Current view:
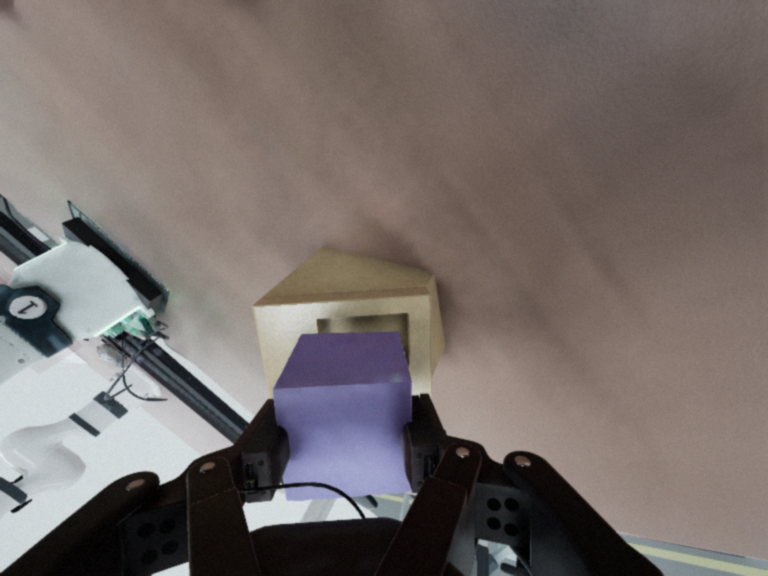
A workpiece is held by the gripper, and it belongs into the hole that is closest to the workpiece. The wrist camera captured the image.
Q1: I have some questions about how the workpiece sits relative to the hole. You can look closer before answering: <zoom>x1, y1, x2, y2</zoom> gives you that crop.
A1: <zoom>230, 290, 440, 500</zoom>
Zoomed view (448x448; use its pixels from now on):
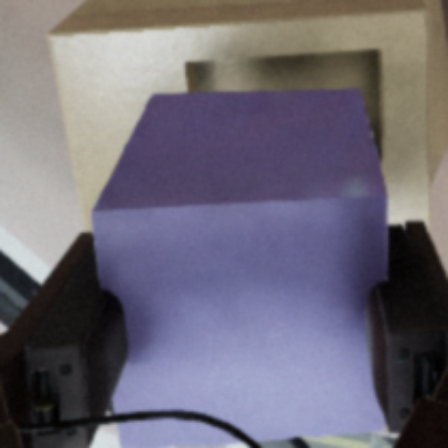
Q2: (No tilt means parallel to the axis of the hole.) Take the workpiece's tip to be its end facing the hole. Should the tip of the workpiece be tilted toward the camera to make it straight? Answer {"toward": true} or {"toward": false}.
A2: {"toward": true}
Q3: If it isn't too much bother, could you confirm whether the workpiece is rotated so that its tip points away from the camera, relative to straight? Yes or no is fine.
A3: Yes
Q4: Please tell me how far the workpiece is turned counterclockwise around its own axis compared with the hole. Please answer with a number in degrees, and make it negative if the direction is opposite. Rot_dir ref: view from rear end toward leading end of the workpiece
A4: -3
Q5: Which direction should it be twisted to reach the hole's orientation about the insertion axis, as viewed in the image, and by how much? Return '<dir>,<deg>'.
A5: counterclockwise,3
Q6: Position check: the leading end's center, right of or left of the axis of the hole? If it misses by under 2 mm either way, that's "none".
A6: Left
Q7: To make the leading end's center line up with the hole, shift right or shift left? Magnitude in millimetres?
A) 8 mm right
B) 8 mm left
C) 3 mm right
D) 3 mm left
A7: A
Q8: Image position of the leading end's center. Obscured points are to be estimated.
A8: [259, 178]
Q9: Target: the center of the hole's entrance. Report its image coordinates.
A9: [290, 140]
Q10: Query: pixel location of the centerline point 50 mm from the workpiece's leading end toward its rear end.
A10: [249, 298]
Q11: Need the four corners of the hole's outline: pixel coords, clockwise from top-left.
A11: [183, 61], [381, 48], [387, 213], [205, 226]
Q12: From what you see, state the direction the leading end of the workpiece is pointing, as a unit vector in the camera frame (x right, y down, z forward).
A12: [-0.06, -0.25, 0.97]
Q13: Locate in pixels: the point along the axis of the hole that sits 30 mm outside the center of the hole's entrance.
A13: [287, 192]
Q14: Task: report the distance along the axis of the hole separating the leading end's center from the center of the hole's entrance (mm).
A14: 26 mm
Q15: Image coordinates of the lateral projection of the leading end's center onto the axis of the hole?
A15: [287, 185]
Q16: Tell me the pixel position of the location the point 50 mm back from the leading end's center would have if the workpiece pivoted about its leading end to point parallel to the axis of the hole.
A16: [243, 304]
